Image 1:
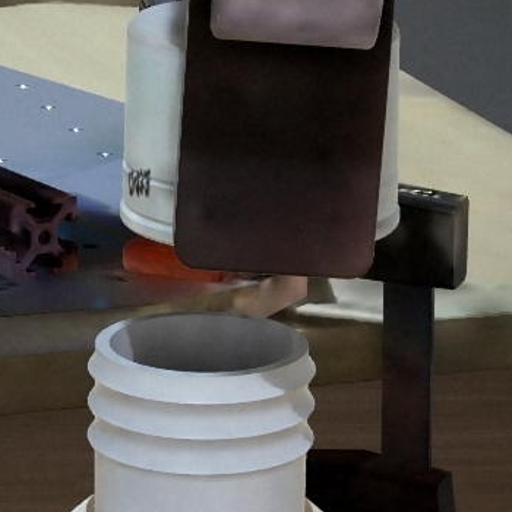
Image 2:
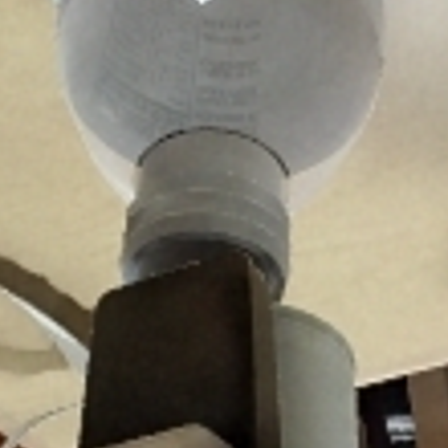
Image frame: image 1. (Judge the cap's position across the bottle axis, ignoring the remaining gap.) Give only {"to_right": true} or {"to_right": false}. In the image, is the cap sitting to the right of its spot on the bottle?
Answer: {"to_right": true}

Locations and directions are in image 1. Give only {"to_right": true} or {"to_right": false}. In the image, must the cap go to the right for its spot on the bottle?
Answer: {"to_right": false}

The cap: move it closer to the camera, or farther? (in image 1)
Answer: Farther
